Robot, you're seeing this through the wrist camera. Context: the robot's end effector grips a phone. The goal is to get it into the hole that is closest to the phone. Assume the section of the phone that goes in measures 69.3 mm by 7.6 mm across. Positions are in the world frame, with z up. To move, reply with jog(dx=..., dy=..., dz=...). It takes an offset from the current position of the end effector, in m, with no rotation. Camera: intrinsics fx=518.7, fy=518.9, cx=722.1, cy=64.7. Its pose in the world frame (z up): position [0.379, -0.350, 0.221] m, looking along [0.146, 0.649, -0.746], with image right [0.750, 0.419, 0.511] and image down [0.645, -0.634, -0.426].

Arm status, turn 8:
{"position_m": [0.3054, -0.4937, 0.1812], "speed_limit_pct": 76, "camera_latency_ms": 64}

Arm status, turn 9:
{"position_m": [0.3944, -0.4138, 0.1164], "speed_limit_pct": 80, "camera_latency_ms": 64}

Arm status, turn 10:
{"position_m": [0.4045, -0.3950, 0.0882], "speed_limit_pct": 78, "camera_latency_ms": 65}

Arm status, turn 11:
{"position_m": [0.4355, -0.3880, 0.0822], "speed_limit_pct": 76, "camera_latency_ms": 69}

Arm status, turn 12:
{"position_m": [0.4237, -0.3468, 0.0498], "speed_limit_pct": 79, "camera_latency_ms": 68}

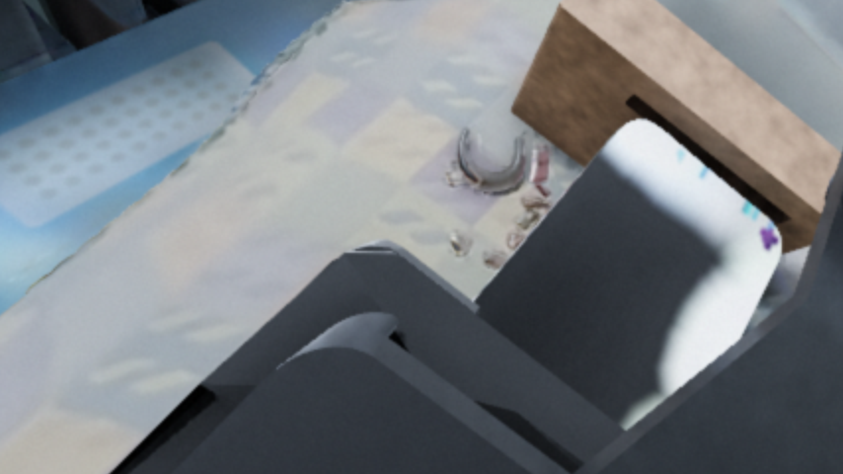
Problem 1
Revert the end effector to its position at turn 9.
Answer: jog(dx=-0.0293, dy=-0.0670, dz=0.0666)
